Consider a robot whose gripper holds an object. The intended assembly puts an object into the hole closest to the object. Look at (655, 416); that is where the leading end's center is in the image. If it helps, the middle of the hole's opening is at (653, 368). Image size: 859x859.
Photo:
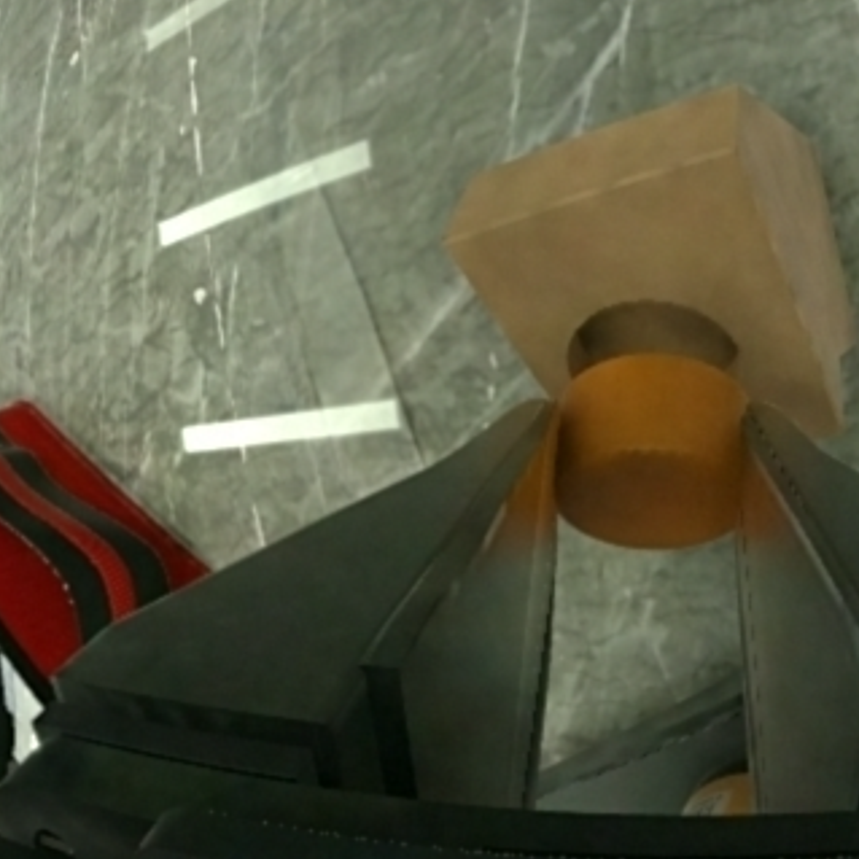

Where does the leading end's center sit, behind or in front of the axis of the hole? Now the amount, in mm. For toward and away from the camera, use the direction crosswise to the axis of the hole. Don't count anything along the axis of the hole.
6 mm in front
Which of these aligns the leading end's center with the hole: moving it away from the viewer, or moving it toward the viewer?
away
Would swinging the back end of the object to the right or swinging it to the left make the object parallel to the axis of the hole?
left
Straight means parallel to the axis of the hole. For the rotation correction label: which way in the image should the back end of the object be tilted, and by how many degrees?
Left, 5°
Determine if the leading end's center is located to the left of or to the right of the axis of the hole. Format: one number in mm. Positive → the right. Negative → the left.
1
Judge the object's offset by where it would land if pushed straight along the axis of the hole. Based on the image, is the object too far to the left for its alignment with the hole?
No
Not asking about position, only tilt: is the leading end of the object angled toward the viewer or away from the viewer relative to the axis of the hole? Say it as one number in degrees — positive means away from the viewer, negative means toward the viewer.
-5
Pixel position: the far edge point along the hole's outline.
(646, 426)
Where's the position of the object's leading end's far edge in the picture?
(646, 468)
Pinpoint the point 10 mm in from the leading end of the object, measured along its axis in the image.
(653, 474)
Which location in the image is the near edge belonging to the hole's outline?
(662, 301)
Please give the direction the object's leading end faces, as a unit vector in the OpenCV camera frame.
[0.05, -0.80, 0.60]
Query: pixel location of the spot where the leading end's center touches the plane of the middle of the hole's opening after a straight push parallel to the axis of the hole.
(664, 342)
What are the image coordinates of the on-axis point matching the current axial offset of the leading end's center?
(643, 442)
